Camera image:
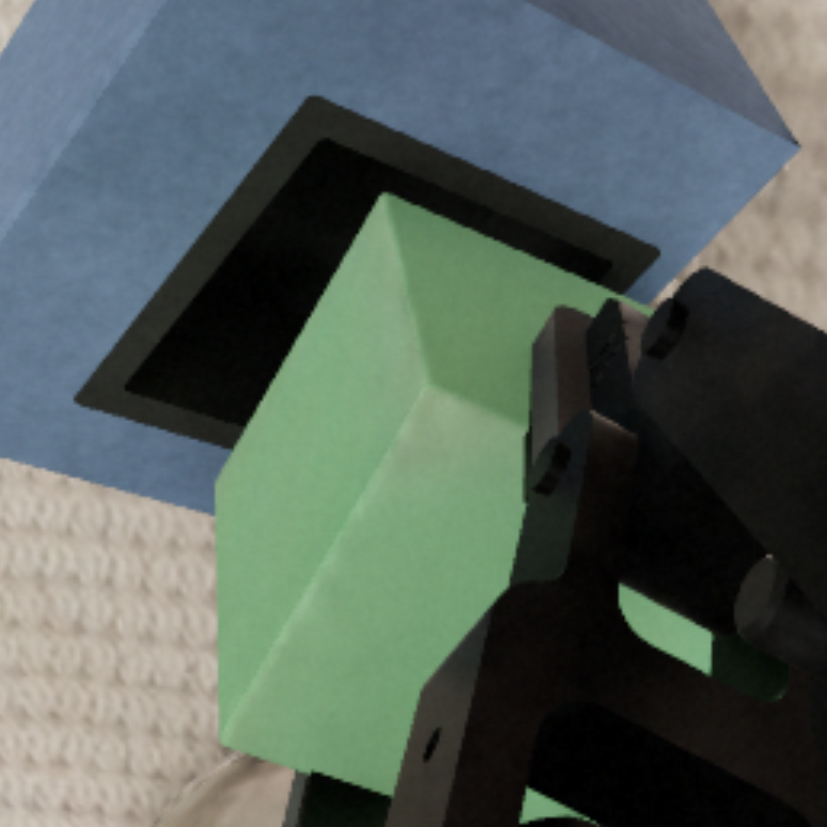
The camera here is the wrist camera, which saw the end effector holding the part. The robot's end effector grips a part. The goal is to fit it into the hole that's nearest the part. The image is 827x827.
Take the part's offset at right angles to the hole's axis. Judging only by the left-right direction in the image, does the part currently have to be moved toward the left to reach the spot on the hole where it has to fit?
Yes
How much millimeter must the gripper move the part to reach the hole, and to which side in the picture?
8.7 mm to the left
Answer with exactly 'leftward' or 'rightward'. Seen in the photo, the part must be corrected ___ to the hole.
leftward
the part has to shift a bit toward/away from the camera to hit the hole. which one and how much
toward, 7.0 mm
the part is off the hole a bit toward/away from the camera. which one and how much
away, 7.0 mm
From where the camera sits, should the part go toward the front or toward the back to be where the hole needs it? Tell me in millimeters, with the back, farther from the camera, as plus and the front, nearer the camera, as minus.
-7.0 mm
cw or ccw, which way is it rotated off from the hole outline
ccw
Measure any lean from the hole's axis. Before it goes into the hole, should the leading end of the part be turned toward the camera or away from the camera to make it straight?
toward
